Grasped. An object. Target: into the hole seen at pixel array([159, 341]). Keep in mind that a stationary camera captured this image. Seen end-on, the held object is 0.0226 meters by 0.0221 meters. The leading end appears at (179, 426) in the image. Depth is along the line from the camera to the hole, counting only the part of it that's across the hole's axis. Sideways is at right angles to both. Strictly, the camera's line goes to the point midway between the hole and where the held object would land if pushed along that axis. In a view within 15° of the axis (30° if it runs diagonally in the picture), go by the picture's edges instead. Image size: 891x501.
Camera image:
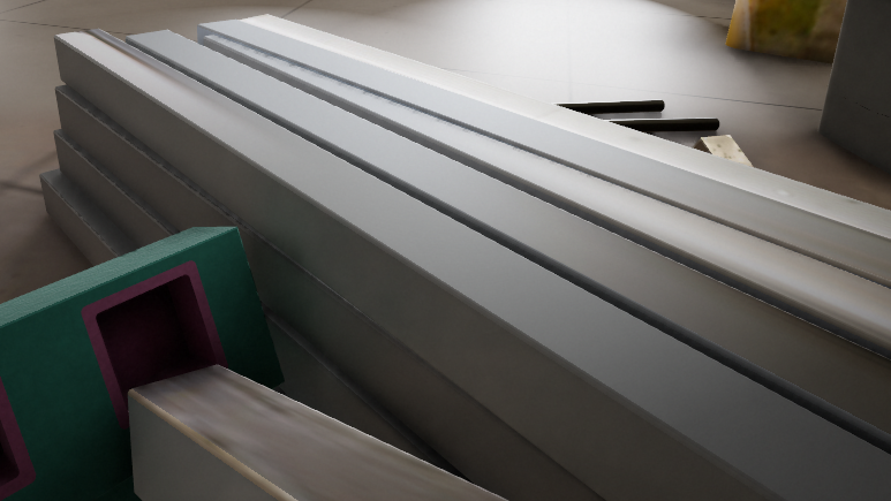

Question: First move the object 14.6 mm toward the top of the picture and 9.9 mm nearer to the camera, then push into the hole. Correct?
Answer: No. Swing the object's rear end 3 degrees toward the top of the picture and 2 degrees nearer to the camera, pivoting on its leading end. Roll it 13 degrees anticlockwise, as seen from its rear end. Then make that move, and guide it straight in.
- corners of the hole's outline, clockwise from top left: (94, 314), (188, 273), (217, 365), (128, 414)
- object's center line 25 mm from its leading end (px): (237, 467)
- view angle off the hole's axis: 25 degrees
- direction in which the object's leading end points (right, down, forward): [-0.61, 0.01, 0.79]
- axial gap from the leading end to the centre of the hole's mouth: 7.7 mm
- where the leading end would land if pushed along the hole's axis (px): (164, 418)
